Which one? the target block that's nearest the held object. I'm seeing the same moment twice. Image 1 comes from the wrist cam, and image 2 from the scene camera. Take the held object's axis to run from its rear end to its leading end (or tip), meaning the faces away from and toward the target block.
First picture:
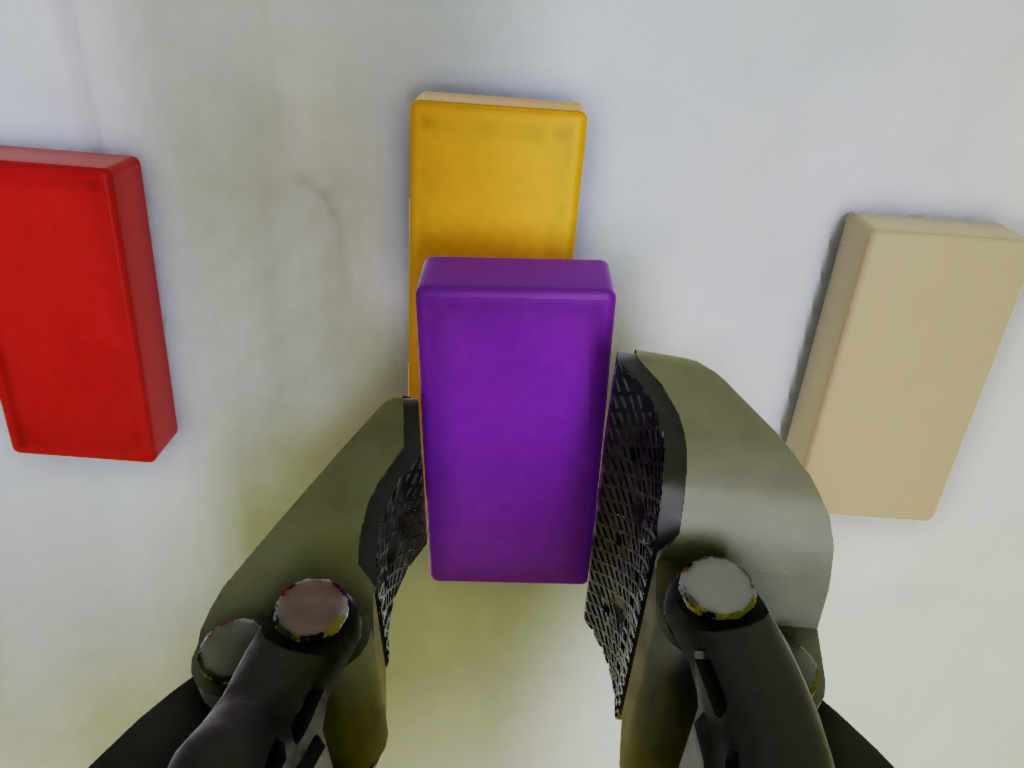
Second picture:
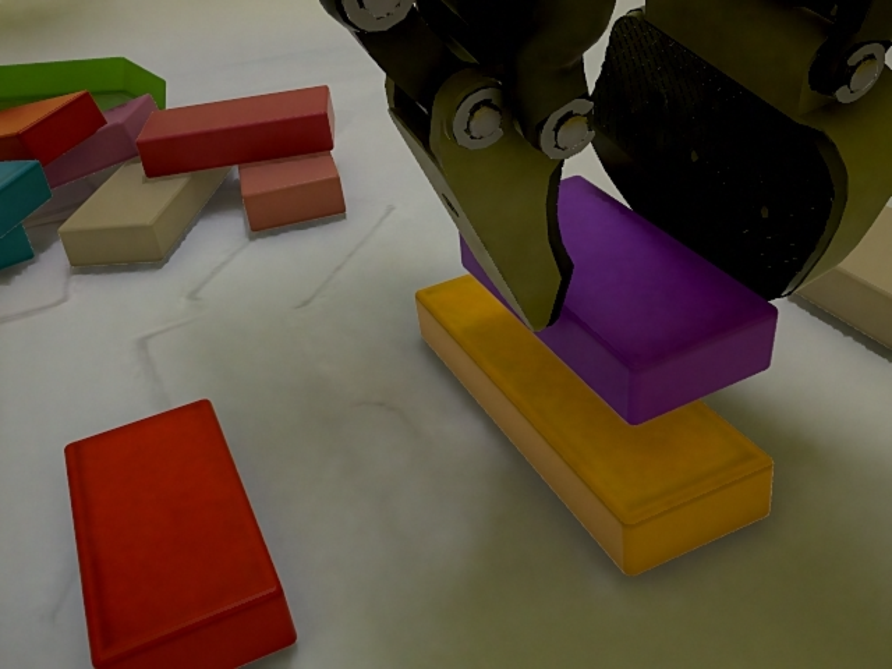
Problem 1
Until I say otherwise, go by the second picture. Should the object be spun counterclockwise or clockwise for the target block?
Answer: Clockwise

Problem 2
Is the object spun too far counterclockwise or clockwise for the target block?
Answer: Counterclockwise

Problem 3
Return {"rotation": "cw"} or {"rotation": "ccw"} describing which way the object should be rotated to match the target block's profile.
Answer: {"rotation": "cw"}

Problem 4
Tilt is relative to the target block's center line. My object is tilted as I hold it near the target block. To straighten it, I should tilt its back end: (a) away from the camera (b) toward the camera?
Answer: a

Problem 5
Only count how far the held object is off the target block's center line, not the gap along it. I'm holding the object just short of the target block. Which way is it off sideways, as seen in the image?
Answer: Right.

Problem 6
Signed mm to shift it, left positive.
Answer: 7.6 mm

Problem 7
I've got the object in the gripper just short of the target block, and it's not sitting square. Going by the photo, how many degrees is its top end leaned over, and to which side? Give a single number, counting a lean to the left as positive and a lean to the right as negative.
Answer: -3°

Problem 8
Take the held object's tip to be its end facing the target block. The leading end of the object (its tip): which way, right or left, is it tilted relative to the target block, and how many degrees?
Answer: Left, 3°

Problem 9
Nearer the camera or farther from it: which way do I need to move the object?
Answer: Farther from it.

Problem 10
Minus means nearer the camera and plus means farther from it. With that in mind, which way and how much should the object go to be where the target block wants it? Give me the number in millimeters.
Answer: +1.7 mm
